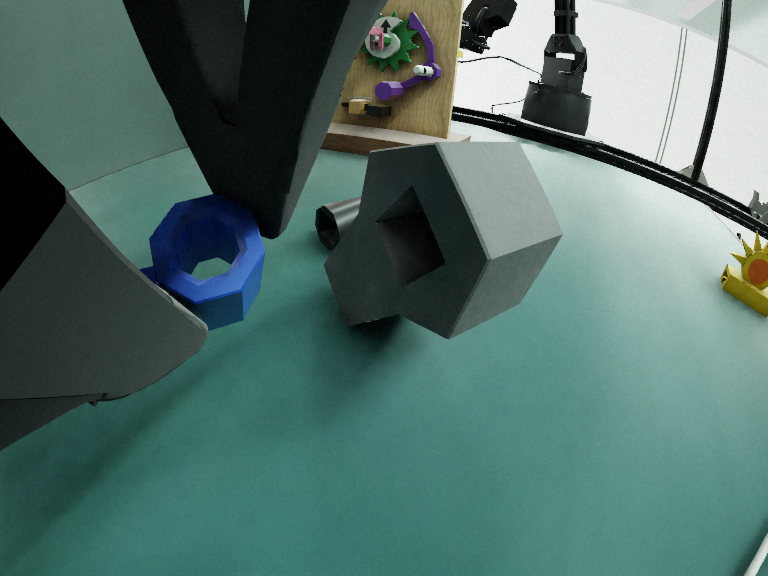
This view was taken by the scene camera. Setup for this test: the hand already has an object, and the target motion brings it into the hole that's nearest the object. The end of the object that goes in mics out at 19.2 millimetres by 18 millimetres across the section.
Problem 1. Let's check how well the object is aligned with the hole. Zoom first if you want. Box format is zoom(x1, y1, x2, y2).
zoom(40, 0, 510, 470)
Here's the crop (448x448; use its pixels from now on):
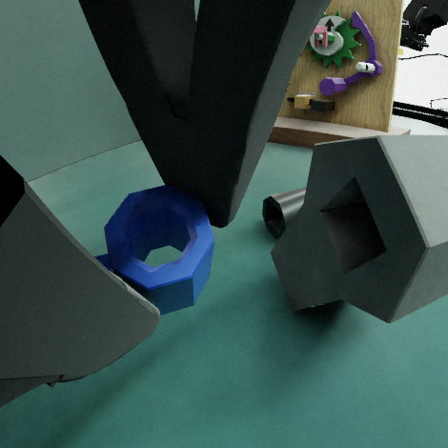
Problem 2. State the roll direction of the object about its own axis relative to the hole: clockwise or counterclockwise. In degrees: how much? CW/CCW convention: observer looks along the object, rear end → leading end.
5° counterclockwise
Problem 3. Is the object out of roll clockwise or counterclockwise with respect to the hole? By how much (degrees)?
5° counterclockwise
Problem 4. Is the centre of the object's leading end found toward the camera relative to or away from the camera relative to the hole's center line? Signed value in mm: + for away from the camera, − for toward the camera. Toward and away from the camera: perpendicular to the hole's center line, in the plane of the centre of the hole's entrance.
-2.6
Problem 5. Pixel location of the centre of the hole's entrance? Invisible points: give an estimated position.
(349, 228)
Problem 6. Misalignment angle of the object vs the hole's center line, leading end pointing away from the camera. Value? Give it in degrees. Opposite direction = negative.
-3
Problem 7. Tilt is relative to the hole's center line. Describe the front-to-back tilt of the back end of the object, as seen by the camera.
Leaning away from the camera
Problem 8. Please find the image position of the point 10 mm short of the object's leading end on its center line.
(157, 256)
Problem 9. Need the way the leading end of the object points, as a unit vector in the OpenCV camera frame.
[0.85, -0.27, 0.45]
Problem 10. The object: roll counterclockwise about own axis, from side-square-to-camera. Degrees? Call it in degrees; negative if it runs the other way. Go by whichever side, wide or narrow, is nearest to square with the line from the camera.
23
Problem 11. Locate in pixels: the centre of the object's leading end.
(206, 242)
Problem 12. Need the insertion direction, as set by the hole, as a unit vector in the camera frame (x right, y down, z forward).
[0.83, -0.27, 0.49]
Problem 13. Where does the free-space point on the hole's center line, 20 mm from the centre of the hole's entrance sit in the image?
(275, 248)
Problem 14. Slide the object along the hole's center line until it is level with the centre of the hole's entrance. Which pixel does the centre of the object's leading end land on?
(350, 208)
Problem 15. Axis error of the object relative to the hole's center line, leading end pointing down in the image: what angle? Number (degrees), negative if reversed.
1
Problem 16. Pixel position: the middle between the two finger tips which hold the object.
(164, 257)
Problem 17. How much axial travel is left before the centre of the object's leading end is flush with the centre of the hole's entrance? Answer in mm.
35.0 mm
